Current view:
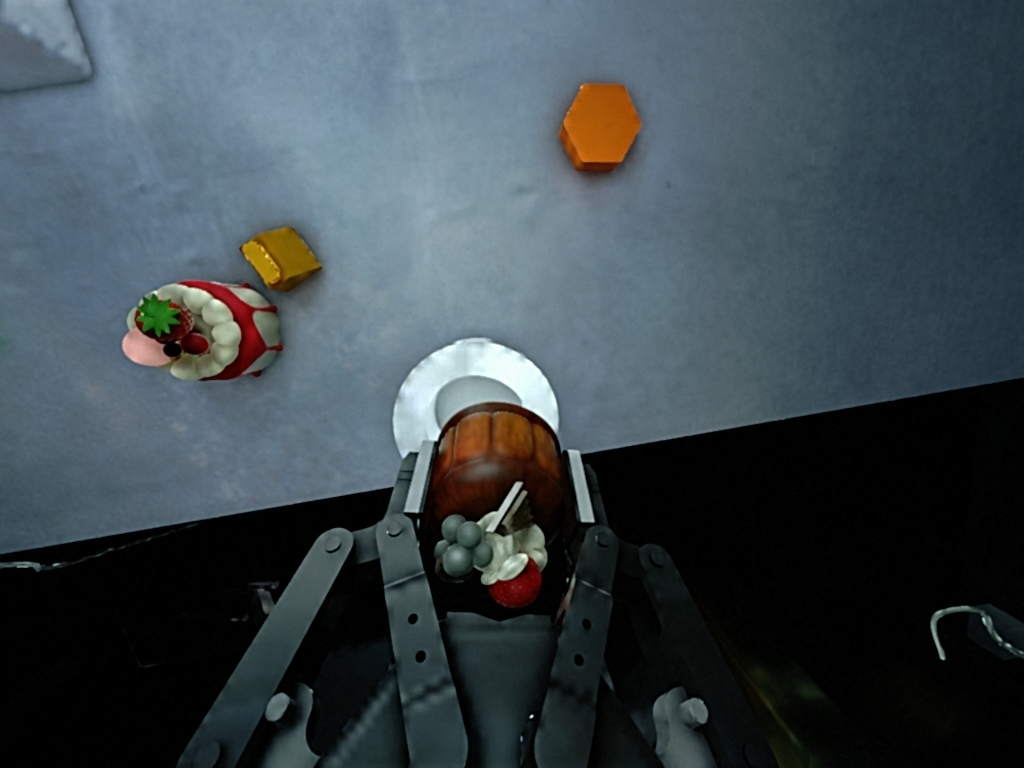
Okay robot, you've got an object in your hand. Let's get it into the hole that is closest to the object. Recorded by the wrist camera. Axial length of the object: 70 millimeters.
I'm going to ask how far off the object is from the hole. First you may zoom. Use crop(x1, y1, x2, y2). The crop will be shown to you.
crop(400, 320, 690, 610)
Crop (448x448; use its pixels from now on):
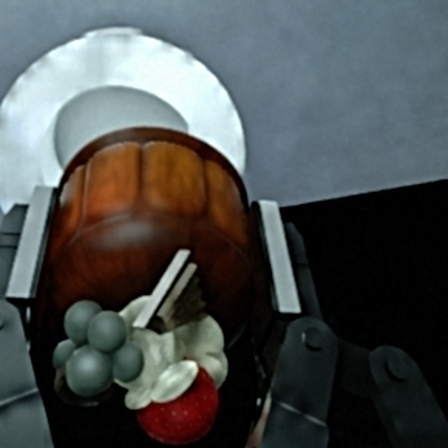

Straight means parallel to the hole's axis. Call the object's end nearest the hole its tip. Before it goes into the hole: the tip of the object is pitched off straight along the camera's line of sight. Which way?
Toward the lens

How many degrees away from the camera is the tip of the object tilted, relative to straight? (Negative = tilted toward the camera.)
-12°

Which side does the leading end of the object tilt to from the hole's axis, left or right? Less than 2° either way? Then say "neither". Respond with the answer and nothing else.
right

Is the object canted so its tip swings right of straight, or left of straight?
Right
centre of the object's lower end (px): [151, 210]
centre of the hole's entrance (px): [119, 161]
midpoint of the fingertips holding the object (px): [154, 219]
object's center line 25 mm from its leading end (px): [149, 260]
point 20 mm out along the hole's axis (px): [117, 177]
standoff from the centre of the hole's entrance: 51 mm
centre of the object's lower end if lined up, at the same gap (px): [114, 207]
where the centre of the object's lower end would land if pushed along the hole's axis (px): [148, 163]
